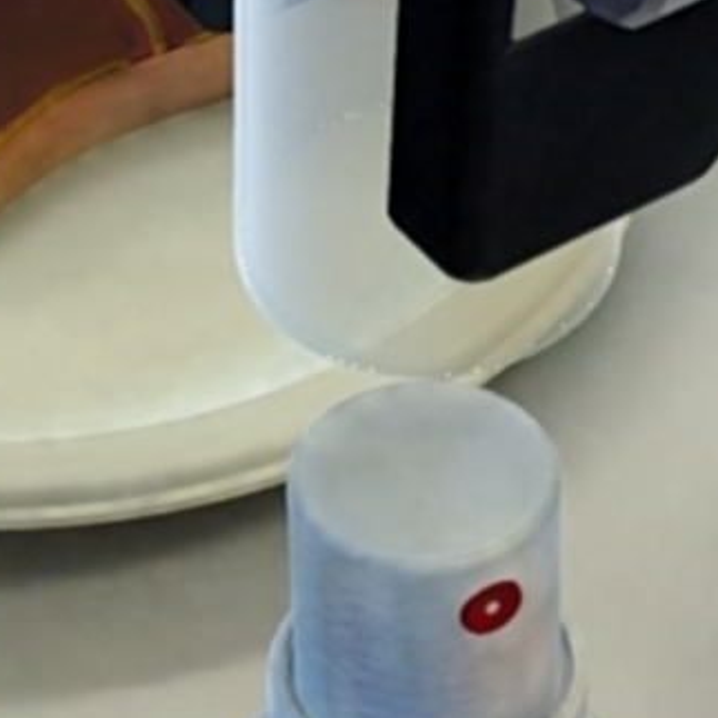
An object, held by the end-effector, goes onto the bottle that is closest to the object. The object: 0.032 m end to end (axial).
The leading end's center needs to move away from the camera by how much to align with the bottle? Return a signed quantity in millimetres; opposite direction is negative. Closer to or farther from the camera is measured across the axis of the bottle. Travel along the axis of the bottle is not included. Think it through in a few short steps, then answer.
Leading end at (427, 236), bottle at (424, 468)
Gap along the axis ≈ 8.6 mm
Pushed straight on, it lands at (427, 335)
Its miss has a component of 133.8 px further from the camera
Scale that way ≈ 10.88 px/mm
Offset = 133.8 / 10.88 = 12.3 mm
Final answer: -12.3
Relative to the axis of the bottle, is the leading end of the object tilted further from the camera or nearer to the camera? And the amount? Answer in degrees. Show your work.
If it were straight, the object would be seen about 48° from end-on
It's seen about 43° from end-on
Its top leans 48 - 43 = 5° nearer to the camera, so its leading end points further from the camera
Final answer: Further, 5 deg
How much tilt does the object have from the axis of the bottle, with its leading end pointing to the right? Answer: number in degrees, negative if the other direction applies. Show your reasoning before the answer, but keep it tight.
Leading end at (427, 236)
10 mm back along its center line: (424, 126)
If it were straight, that would be at (427, 117)
The difference has a component of 3.7 px to the left
At about 16.09 px/mm, that's 3.7 / 16.09 = 0.2 mm
Its top leans asin(0.2 / 10) = 1° that way, so its leading end points to the right
Final answer: 1
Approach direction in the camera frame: [0.02, 0.74, 0.67]
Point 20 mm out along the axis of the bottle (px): (424, 232)
